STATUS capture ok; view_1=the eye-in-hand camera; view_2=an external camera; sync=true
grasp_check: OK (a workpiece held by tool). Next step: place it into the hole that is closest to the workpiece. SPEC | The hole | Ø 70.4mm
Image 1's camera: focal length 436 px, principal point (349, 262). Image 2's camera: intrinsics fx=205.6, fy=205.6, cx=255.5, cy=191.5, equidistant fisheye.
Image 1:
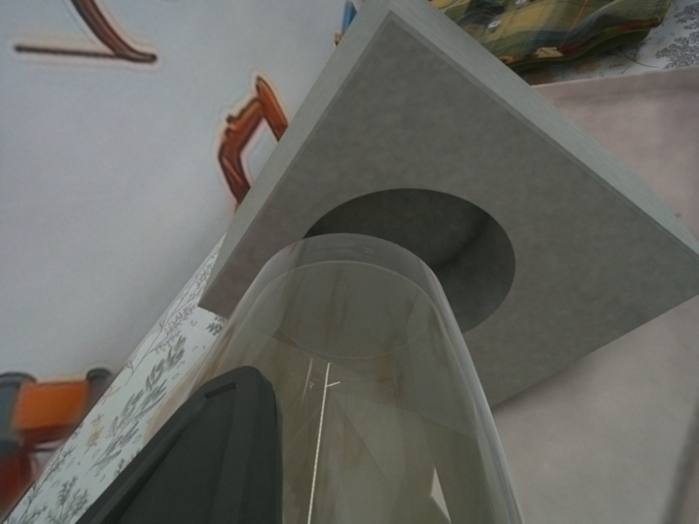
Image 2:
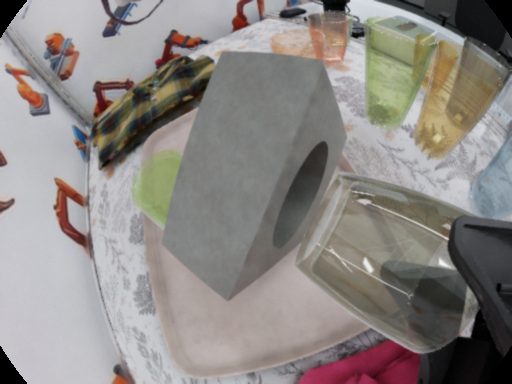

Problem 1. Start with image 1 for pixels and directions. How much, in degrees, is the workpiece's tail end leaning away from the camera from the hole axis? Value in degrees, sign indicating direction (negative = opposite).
-1
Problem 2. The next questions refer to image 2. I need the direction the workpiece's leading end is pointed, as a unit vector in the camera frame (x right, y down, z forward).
[-0.80, -0.40, 0.45]
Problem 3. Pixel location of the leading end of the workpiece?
(320, 220)
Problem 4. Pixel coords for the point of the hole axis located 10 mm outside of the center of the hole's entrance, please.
(319, 204)
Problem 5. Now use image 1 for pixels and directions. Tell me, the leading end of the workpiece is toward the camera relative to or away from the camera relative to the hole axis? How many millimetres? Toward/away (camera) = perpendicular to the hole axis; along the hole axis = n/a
Toward, 6.2 mm
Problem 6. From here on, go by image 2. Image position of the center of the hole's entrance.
(304, 197)
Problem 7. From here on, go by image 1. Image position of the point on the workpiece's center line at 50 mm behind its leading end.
(332, 487)
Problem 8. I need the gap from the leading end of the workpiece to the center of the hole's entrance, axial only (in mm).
16.4 mm
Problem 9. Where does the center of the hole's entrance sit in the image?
(401, 281)
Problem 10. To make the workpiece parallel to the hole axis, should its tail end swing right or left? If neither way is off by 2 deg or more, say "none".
none
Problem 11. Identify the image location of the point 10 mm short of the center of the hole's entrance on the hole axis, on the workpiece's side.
(403, 304)
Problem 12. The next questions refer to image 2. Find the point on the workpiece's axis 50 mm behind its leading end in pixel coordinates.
(405, 262)
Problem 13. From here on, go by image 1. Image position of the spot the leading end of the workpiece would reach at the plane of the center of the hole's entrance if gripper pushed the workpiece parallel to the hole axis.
(351, 267)
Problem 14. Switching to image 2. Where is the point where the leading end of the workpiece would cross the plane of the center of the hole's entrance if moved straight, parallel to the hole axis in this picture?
(292, 206)
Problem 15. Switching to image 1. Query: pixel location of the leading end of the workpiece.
(348, 306)
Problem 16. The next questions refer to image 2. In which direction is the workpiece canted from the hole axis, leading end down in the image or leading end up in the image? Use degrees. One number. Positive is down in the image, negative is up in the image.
0
